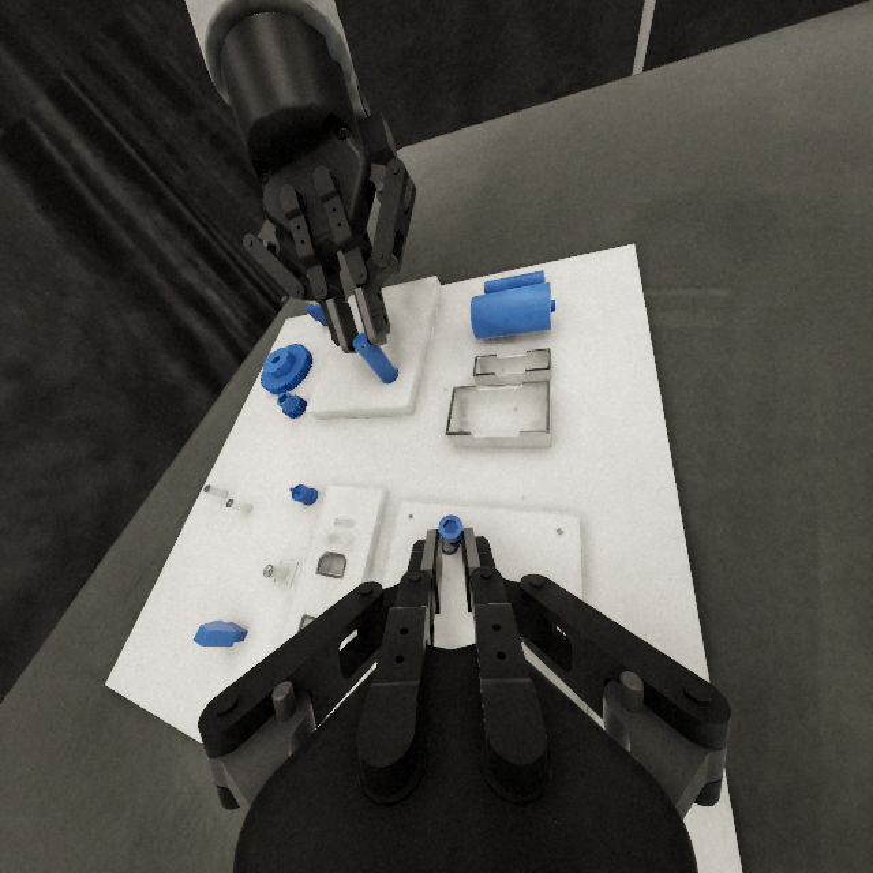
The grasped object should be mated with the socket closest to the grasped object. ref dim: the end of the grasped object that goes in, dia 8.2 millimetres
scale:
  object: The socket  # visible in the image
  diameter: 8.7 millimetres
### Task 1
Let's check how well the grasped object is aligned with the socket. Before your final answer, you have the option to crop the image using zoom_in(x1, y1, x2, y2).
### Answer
zoom_in(380, 470, 520, 610)
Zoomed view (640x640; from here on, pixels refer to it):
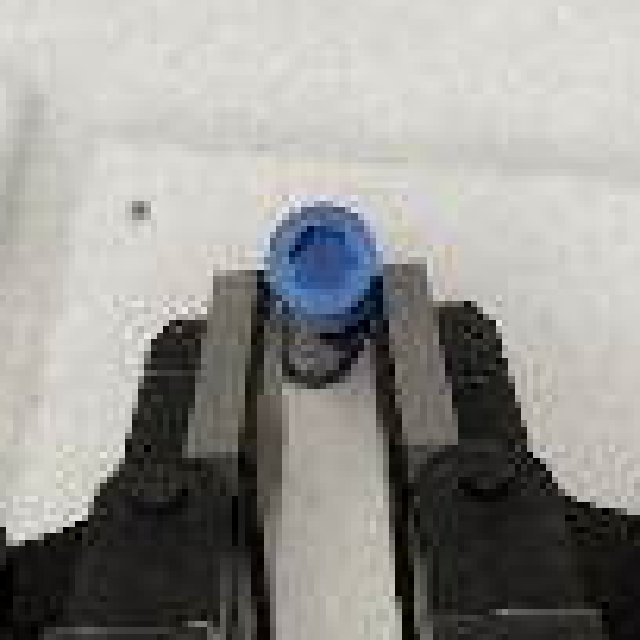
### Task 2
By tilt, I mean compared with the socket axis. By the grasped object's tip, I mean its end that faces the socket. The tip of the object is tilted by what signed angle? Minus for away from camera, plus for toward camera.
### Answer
-8.2°
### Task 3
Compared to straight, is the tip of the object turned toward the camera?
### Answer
No
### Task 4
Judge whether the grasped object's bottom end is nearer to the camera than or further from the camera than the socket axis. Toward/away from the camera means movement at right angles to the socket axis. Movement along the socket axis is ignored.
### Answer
nearer
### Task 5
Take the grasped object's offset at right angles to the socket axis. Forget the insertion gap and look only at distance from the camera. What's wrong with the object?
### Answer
Too close to the camera.
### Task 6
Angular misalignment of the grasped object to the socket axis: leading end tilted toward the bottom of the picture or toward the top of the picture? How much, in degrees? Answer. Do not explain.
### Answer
down, 9.0°
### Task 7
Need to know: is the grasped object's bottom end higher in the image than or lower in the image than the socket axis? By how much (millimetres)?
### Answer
higher, 3.6 mm
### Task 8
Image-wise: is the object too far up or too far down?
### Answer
Too far up
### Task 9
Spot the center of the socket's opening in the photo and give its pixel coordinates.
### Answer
[315, 337]
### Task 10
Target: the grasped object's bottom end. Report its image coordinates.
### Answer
[343, 318]
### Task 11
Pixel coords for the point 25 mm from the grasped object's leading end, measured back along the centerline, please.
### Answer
[321, 265]
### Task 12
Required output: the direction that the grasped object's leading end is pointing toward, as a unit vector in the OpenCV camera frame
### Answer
[0.15, 0.53, 0.83]
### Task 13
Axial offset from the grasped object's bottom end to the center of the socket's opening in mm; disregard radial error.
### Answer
1.2 mm
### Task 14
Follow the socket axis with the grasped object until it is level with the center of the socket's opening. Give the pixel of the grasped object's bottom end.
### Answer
[346, 320]
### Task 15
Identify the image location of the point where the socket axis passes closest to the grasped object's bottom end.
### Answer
[312, 336]
